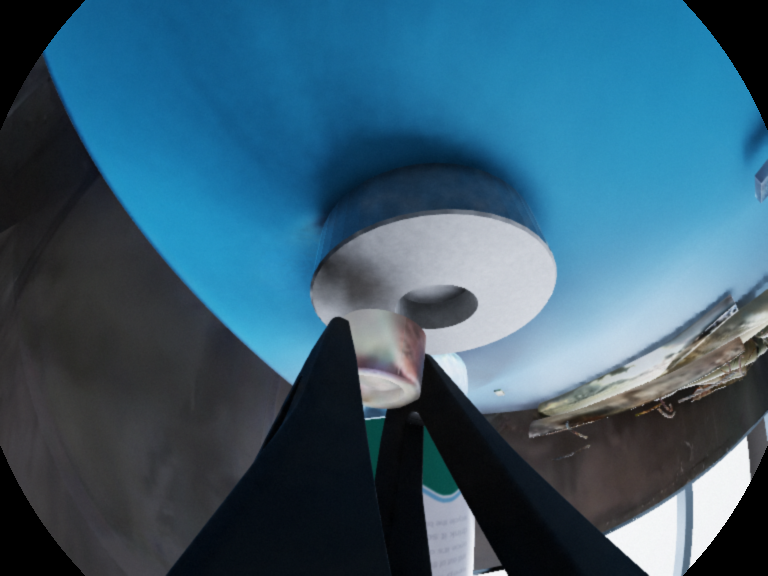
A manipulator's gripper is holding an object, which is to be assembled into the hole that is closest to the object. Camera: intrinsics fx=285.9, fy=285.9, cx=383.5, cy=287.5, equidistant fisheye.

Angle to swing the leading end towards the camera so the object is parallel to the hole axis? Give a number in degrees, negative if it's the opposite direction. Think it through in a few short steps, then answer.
If it were straight, the object would be seen about 64° from end-on
It's seen about 59° from end-on
Its rear end leans 64 - 59 = 5° closer to the camera, so its leading end points farther from the camera
Answer: 5

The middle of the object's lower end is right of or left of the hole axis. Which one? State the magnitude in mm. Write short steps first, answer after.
Leading end at (382, 335), hole at (436, 309)
Gap along the axis ≈ 8.3 mm
Pushed straight in, it lands at (382, 307)
Its miss has a component of 53.7 px left
Scale that way ≈ 3.79 px/mm
Offset = 53.7 / 3.79 = 14.2 mm
Answer: 14.2 mm left

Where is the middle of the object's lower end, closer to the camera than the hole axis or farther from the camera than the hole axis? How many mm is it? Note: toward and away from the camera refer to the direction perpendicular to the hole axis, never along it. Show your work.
Leading end at (382, 335), hole at (436, 309)
Gap along the axis ≈ 8.3 mm
Pushed straight in, it lands at (382, 307)
Its miss has a component of 4.9 px closer to the camera
Scale that way ≈ 1.96 px/mm
Offset = 4.9 / 1.96 = 2.5 mm
Answer: 2.5 mm closer

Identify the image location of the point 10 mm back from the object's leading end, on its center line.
(375, 372)

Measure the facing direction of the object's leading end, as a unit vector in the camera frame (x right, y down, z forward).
[0.16, -0.75, 0.65]

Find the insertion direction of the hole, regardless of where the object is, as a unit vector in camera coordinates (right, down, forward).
[0.01, -0.81, 0.58]

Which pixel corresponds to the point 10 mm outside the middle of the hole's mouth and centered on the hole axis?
(439, 343)

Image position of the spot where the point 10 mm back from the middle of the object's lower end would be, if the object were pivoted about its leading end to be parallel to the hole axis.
(381, 374)
